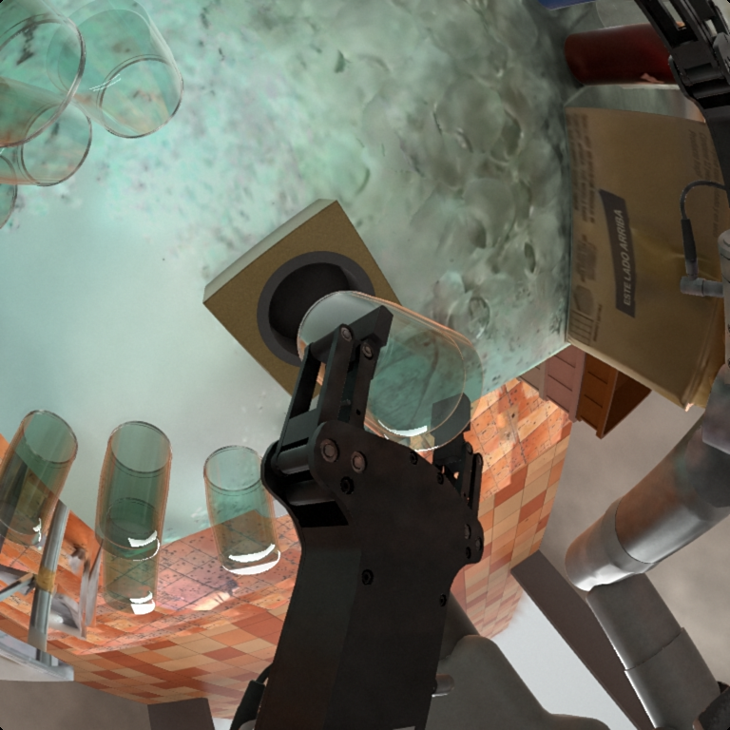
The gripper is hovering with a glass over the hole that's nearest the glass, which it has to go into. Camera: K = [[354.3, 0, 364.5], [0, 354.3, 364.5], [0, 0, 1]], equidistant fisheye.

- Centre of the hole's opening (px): (318, 312)
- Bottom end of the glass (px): (344, 339)
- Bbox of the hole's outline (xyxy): [268, 262, 365, 358]
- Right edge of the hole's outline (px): (366, 306)
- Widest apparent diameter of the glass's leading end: 96 px
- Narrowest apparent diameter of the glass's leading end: 89 px
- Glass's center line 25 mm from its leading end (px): (358, 347)
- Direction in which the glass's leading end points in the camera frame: [-0.37, -0.26, 0.89]
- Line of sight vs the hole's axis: 24°
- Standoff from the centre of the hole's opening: 23.3 mm
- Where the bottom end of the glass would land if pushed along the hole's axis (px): (334, 327)
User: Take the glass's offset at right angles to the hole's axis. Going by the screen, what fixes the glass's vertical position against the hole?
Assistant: Bring it higher
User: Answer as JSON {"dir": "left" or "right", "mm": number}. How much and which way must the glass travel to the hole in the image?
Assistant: {"dir": "left", "mm": 10.9}
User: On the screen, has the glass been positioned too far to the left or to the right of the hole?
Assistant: It has been positioned too far to the right.
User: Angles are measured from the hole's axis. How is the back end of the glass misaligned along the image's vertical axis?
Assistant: Tilted up
